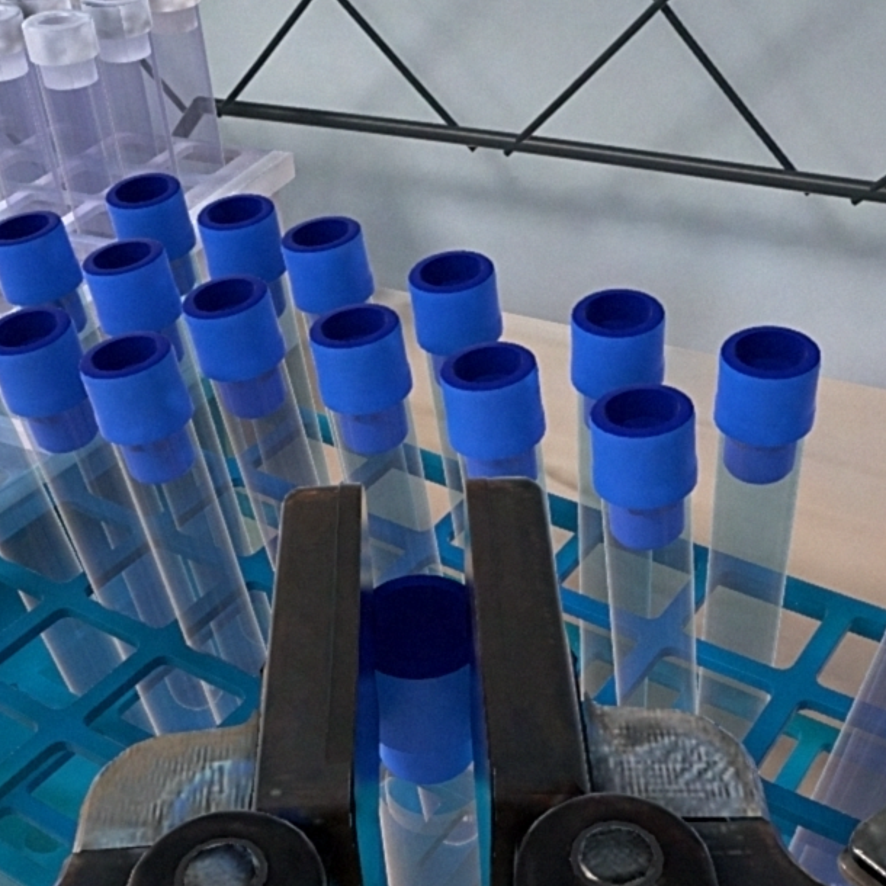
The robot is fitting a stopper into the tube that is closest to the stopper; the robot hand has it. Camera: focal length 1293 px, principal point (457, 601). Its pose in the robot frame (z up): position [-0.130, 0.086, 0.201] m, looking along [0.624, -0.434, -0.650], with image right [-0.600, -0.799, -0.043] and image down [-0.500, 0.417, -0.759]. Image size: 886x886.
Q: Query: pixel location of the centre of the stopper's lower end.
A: (429, 749)
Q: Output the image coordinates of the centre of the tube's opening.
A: (434, 777)
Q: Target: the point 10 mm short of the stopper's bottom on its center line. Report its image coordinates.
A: (424, 686)
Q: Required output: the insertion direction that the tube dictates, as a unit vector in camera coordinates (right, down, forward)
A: [0.04, 0.76, 0.65]
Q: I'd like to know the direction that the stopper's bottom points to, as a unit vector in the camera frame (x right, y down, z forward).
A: [0.03, 0.69, 0.73]
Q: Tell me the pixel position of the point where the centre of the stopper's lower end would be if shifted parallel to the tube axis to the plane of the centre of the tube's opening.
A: (429, 757)
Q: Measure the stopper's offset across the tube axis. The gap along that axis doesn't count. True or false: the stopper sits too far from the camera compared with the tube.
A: True
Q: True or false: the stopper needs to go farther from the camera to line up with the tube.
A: False
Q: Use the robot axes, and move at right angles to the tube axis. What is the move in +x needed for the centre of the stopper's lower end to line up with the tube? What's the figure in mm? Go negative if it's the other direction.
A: -2.4
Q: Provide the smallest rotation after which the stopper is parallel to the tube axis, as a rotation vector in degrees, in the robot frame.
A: [3, 5, 0]
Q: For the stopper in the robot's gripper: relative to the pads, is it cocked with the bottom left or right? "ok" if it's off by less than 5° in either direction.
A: ok
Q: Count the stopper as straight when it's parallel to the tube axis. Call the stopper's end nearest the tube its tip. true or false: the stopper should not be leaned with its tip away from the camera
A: true
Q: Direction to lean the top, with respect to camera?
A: Away from the camera.
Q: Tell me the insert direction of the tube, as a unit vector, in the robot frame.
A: [0.00, 0.00, -1.00]
